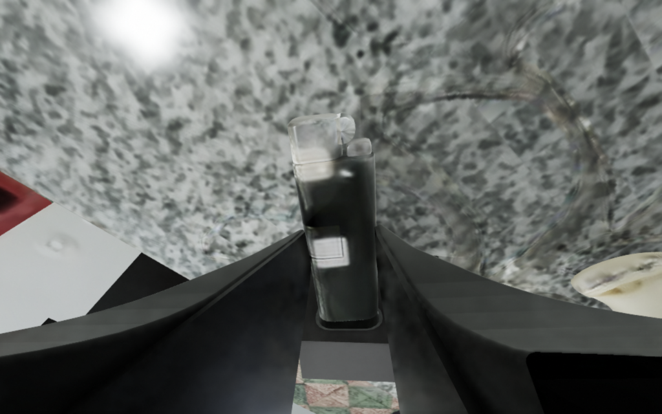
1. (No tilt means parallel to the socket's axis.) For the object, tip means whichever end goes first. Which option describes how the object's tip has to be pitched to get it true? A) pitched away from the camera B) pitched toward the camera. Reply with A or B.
A
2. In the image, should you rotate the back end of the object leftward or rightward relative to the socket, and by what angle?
Rightward, 5°
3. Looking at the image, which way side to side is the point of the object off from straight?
Right
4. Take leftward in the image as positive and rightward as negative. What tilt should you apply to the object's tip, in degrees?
5°
